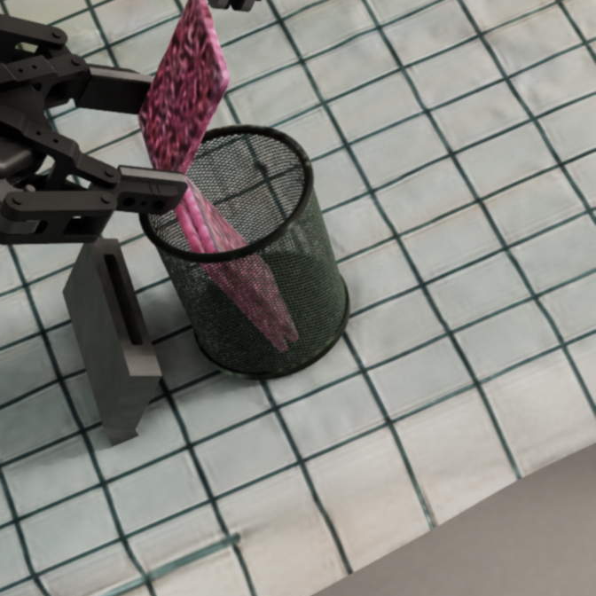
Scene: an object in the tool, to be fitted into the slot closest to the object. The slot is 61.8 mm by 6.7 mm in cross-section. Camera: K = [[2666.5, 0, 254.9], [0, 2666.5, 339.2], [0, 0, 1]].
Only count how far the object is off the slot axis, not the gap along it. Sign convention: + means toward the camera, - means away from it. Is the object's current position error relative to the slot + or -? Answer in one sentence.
The error is -.
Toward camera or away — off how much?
30.4 mm away from the camera.
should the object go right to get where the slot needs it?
yes
